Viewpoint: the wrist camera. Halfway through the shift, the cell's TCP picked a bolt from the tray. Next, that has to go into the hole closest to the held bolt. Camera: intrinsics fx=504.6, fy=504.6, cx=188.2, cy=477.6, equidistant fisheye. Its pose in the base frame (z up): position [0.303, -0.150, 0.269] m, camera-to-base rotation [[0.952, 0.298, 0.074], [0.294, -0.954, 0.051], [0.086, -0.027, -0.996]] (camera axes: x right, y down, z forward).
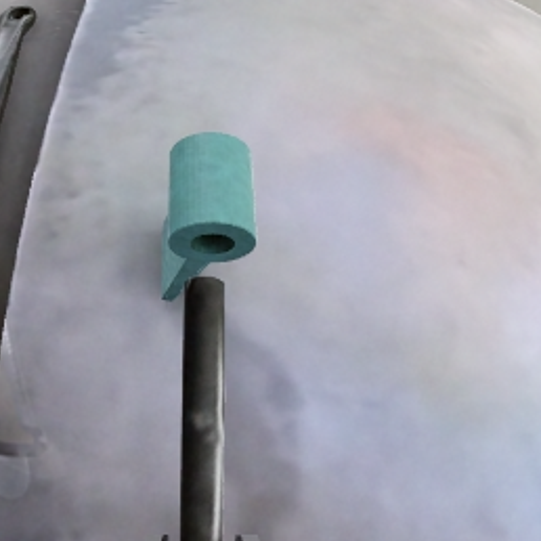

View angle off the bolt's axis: 69 degrees
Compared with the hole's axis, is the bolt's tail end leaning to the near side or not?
No
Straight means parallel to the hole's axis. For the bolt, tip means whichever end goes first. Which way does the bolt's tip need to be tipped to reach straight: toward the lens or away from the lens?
Away from the lens, by 3°.
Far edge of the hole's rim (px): (212, 254)
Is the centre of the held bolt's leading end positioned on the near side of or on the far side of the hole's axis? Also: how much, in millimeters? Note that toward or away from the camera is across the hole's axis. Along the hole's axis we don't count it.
2.0 mm to the near side
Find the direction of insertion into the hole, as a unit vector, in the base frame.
[-0.30, 0.95, 0.00]
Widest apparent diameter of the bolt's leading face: 41 px
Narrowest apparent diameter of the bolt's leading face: 14 px
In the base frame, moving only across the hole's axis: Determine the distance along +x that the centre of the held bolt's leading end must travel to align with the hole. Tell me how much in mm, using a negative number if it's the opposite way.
2.9
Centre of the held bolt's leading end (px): (204, 282)
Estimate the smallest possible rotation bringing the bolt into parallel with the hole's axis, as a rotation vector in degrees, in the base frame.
[-3, -1, 1]
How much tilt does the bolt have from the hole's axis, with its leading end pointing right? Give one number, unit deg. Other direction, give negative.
1
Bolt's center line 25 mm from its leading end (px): (203, 356)
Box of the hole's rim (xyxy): [190, 233, 234, 254]
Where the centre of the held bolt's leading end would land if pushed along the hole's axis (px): (203, 241)
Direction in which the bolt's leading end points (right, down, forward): [0.01, -1.00, -0.03]
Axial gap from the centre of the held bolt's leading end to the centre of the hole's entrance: 15.5 mm
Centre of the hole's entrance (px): (212, 244)
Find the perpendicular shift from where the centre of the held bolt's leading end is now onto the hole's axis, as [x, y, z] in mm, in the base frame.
[2.9, 0.9, -1.6]
